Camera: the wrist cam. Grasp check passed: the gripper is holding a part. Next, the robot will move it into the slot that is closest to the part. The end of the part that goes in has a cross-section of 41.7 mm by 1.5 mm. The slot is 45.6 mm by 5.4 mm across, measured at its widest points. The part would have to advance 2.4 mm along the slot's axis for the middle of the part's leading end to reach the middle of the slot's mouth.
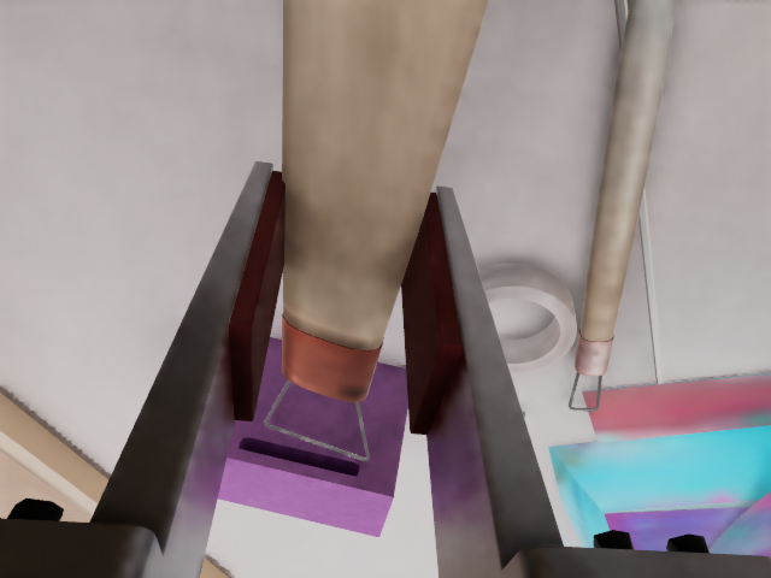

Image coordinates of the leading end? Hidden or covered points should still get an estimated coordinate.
(316, 443)
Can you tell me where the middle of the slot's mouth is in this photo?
(299, 456)
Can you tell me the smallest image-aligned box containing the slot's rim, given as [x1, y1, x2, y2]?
[237, 435, 360, 477]
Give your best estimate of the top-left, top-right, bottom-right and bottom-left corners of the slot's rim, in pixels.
(242, 435), (360, 463), (358, 477), (237, 448)
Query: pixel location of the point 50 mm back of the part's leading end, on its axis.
(325, 381)
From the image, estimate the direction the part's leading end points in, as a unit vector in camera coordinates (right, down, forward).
[-0.16, 0.61, 0.78]
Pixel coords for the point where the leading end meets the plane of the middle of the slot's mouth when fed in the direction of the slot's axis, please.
(315, 446)
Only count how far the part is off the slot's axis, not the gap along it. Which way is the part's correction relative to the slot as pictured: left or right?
Left
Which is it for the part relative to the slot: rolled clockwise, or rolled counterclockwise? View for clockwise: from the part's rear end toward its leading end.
Clockwise
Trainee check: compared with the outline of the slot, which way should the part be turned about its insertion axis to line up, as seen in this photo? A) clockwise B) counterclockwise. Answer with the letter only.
B
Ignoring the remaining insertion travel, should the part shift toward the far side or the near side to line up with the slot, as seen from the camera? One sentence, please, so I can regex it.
It should shift toward the near side.
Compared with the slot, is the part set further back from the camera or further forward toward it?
Further back
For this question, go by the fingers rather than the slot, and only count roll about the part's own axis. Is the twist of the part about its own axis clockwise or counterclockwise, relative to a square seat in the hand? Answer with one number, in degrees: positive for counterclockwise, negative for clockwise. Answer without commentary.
-15.7
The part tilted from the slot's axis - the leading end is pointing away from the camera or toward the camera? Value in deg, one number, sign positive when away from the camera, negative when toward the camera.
9.3
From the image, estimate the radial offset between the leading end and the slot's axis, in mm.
7 mm
